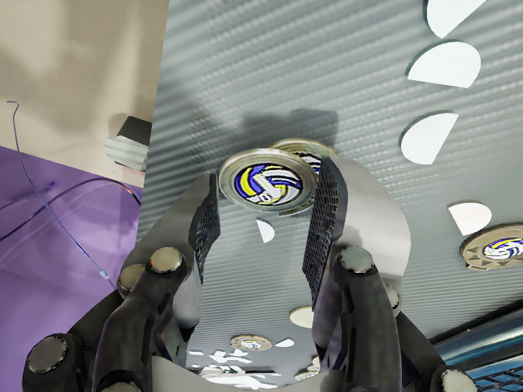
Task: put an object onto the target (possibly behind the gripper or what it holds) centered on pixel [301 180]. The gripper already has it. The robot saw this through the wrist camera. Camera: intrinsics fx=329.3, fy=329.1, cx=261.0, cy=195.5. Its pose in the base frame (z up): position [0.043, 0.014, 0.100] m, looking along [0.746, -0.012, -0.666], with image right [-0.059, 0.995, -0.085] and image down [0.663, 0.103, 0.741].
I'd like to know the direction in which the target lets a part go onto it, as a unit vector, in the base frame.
[0.00, 0.00, -1.00]
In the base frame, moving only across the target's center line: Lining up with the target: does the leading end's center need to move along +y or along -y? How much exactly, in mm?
+y, 12.8 mm
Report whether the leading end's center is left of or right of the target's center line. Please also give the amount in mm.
Left, 12.7 mm
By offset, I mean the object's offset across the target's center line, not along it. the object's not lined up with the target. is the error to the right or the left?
to the left
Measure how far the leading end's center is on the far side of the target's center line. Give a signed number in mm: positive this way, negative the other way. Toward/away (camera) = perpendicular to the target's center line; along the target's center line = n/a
-1.9
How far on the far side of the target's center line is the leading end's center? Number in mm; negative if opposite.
-1.9
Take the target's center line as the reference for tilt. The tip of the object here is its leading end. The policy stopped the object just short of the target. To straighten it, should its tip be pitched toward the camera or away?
Its tip should be pitched away from the camera.
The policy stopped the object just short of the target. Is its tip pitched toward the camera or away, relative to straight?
Its tip is pitched toward the camera.
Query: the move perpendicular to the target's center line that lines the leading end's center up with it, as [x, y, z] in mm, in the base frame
[0.9, 12.8, 0.0]
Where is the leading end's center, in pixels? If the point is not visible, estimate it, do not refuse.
(270, 185)
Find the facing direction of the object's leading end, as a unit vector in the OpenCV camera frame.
[0.06, -0.81, 0.58]
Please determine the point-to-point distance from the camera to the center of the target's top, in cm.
13.9 cm
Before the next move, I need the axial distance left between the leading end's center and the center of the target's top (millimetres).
5.4 mm
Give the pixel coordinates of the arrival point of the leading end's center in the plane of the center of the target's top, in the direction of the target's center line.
(271, 175)
